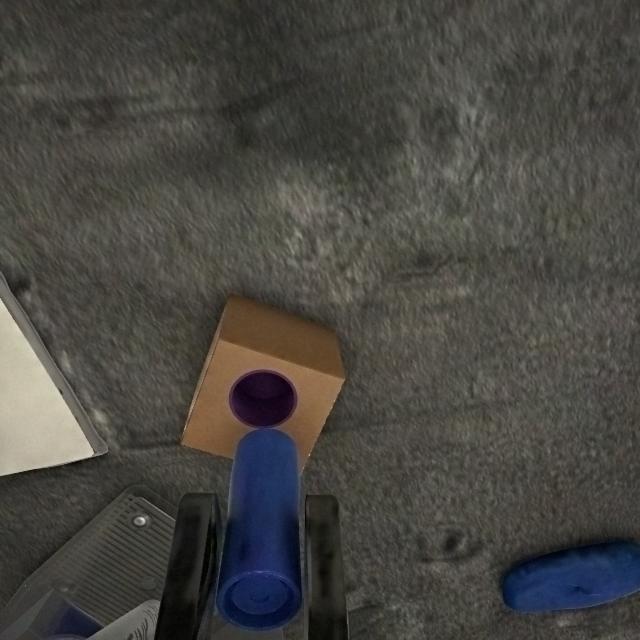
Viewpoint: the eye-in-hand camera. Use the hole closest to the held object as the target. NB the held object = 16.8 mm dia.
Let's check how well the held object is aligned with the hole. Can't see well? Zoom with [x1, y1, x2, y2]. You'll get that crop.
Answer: [100, 290, 450, 640]
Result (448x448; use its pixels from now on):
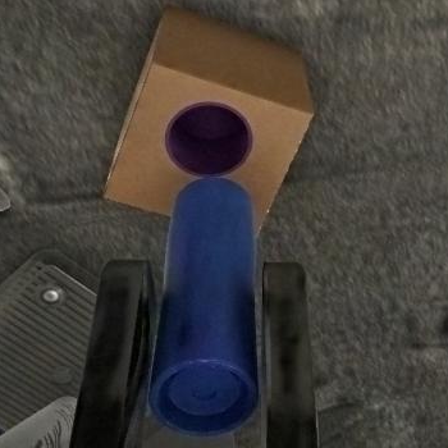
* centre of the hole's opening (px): (209, 140)
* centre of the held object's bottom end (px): (213, 211)
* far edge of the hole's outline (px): (207, 174)
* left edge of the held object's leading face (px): (172, 209)
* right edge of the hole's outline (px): (248, 142)
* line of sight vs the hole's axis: 31°
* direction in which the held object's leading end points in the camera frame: [-0.06, -0.39, 0.92]
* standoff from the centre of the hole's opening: 28.4 mm
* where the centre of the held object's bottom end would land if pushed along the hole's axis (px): (216, 138)
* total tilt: 0°
